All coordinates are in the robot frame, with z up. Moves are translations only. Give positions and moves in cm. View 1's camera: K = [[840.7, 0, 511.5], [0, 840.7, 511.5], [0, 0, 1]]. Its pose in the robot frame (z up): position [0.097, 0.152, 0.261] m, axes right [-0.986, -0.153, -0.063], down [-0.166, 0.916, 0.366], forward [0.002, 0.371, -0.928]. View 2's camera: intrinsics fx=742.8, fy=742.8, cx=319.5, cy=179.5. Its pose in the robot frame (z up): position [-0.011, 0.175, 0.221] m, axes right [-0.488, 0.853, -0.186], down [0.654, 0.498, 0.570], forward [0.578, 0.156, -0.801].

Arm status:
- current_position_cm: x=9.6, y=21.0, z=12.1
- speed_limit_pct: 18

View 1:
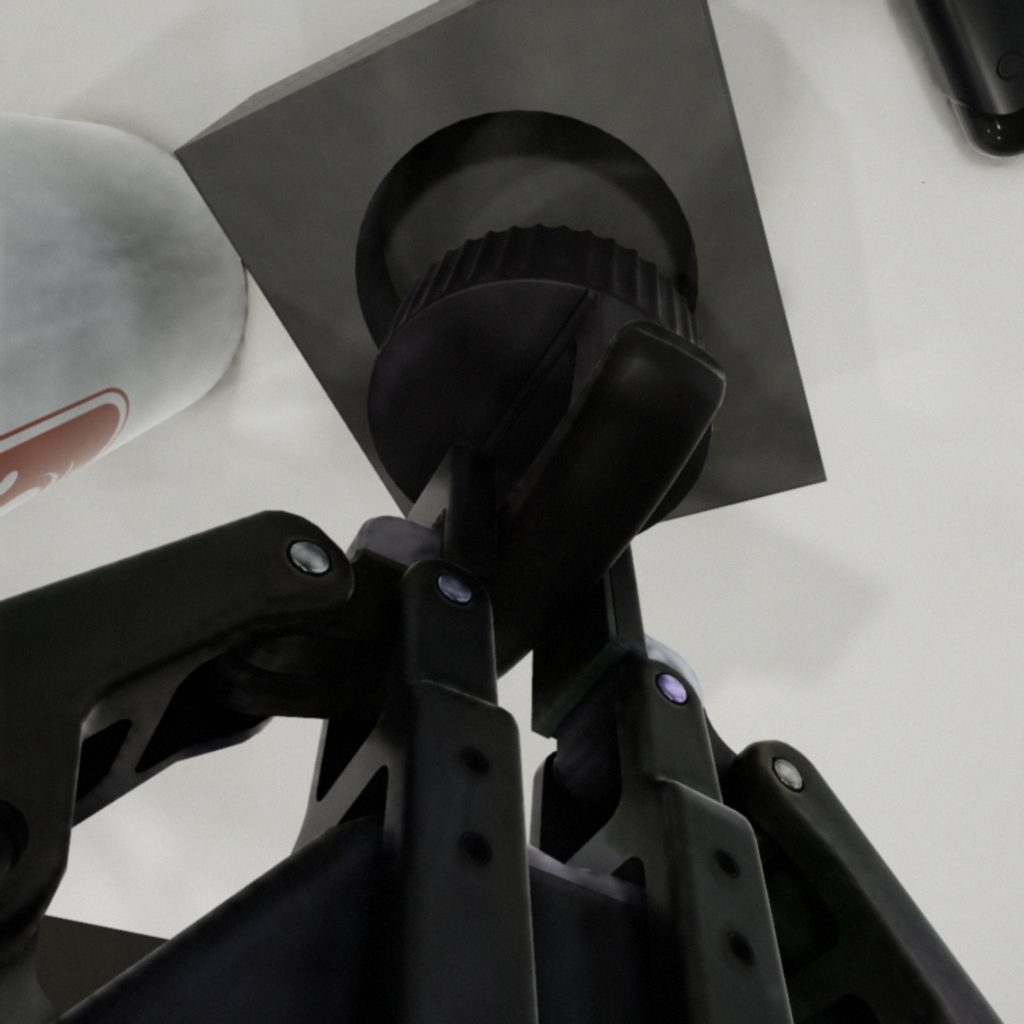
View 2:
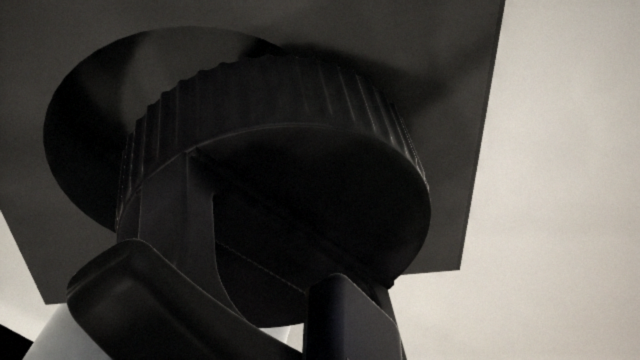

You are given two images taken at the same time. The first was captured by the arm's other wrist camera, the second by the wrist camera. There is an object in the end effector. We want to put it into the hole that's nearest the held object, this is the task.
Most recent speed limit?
18%
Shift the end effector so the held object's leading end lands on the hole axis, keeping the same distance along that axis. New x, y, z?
x=10.3, y=19.6, z=12.5
